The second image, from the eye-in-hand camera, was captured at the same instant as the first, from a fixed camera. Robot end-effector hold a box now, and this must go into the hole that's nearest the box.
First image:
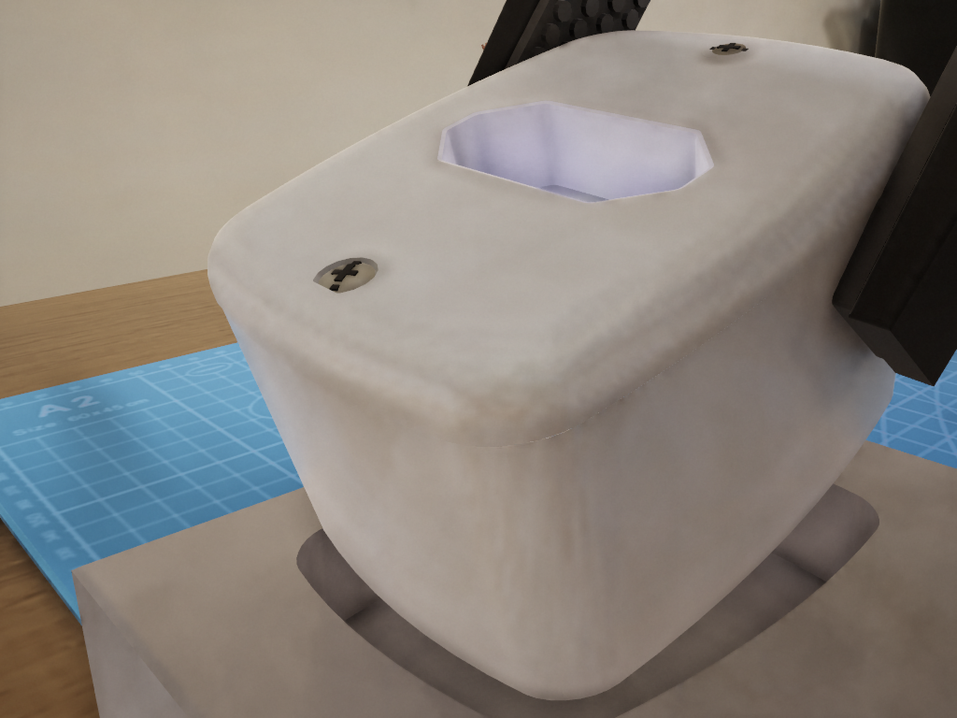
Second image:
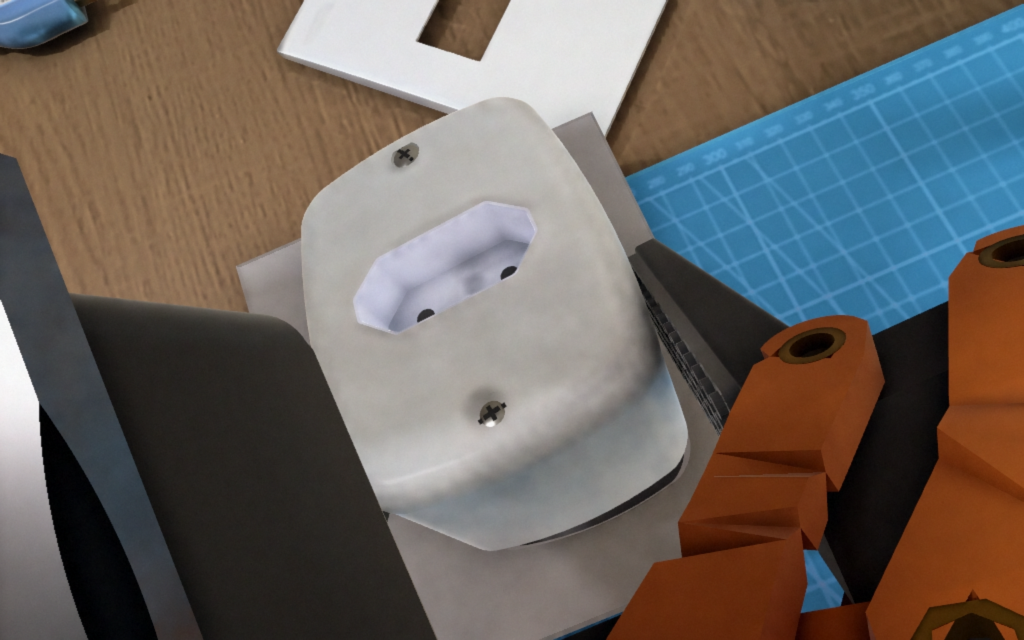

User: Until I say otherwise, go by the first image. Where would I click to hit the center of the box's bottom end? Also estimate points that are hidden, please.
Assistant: (606, 445)
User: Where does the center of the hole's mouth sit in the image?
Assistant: (594, 529)
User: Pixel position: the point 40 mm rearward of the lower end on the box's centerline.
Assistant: (572, 201)
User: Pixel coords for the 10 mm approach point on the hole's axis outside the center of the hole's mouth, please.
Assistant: (596, 469)
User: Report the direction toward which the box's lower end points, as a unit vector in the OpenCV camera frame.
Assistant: [0.18, 0.80, 0.58]
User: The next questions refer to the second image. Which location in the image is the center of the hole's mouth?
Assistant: (534, 372)
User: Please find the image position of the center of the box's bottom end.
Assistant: (527, 369)
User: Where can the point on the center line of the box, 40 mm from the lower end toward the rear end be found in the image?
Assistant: (458, 285)
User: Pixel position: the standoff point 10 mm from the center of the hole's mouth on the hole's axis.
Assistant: (529, 365)
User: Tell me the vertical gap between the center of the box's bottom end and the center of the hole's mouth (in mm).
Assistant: 13.5 mm
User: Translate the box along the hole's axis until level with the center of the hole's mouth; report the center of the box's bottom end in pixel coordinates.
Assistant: (534, 378)
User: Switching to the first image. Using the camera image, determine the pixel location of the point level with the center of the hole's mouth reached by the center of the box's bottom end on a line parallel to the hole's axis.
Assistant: (604, 527)
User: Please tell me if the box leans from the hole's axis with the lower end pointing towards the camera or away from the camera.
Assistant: away
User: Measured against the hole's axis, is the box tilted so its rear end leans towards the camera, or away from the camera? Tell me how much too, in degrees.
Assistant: towards, 18 deg
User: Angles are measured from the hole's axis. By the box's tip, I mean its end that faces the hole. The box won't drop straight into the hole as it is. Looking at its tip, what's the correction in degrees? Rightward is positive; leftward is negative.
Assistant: -7°
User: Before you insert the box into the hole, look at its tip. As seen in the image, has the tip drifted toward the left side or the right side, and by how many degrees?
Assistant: The right side, 7 degrees
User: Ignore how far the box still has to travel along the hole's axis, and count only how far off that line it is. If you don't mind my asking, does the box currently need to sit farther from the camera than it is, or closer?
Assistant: closer
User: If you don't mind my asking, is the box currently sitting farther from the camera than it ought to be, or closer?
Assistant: farther
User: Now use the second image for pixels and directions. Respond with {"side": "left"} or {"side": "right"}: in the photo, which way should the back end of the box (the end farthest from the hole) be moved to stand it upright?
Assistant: {"side": "right"}
